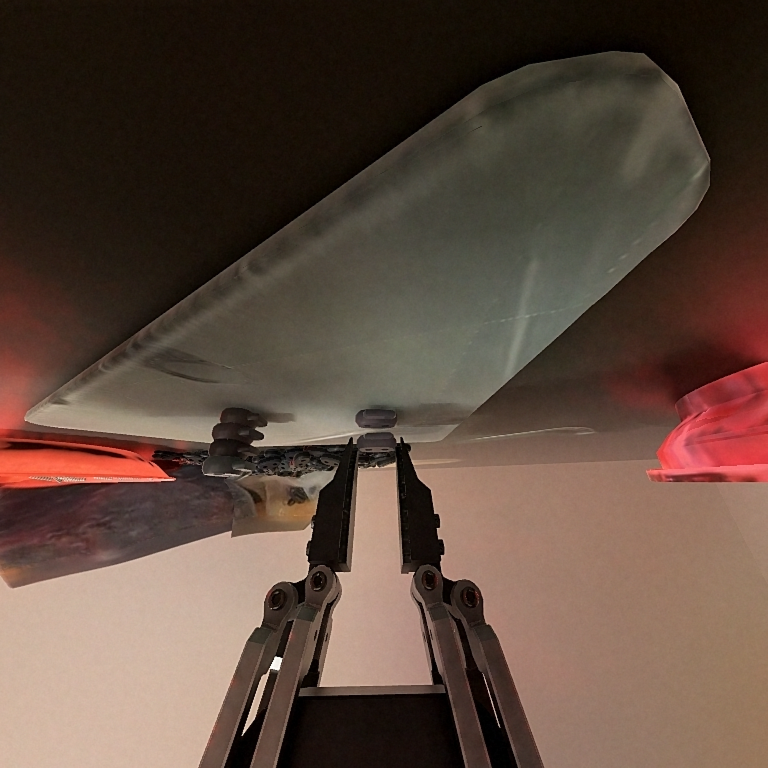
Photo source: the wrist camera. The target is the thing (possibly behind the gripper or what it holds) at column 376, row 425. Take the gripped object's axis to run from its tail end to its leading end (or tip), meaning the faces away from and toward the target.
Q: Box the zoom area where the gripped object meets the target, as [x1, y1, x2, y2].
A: [340, 380, 440, 480]
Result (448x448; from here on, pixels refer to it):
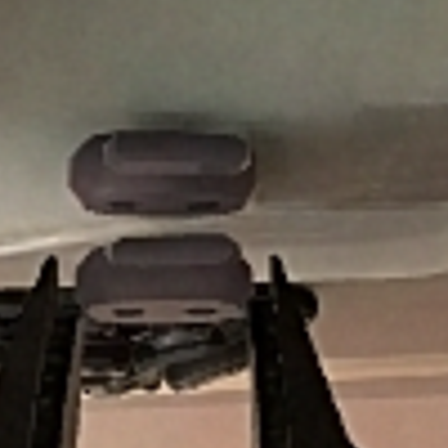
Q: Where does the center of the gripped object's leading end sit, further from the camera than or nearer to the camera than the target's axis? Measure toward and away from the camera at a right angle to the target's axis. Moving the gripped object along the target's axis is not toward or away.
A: further
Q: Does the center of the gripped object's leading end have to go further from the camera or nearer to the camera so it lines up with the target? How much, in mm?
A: nearer, 14.3 mm
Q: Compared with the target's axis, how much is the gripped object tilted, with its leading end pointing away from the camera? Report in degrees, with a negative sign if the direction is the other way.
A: 5
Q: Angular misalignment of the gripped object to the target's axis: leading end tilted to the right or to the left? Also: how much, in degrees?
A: right, 1°
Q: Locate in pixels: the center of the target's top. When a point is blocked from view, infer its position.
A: (164, 205)
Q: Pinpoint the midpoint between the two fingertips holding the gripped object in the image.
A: (163, 258)
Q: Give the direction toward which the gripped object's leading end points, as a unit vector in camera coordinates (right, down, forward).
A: [-0.01, -0.88, 0.47]
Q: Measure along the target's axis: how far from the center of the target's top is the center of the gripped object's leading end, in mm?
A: 2.8 mm
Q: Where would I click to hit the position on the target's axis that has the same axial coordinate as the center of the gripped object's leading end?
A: (165, 229)
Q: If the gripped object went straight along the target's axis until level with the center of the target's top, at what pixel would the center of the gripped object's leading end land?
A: (163, 232)
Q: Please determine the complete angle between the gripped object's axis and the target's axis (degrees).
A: 5°
